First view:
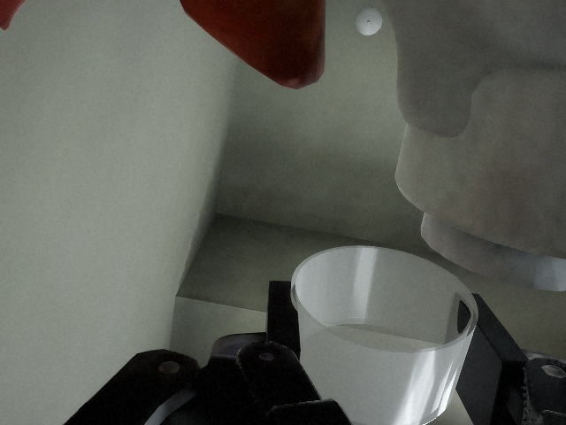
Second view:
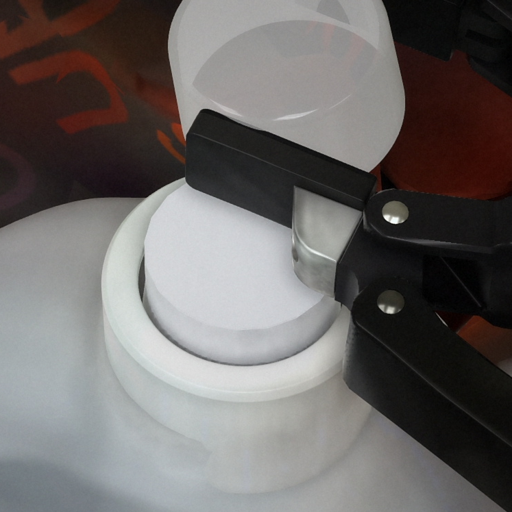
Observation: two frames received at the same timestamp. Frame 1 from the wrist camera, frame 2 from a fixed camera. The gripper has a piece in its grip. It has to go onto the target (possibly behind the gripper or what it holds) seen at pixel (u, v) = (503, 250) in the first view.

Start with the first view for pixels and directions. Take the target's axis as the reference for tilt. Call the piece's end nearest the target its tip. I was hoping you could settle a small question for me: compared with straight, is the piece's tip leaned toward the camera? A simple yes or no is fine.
Yes
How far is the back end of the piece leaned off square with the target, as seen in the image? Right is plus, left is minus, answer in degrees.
3°
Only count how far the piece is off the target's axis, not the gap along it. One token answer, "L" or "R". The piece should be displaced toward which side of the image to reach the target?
R
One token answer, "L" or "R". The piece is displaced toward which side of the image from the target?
L
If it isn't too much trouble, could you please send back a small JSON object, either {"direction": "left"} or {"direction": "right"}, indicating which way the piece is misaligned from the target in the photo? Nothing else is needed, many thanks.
{"direction": "left"}
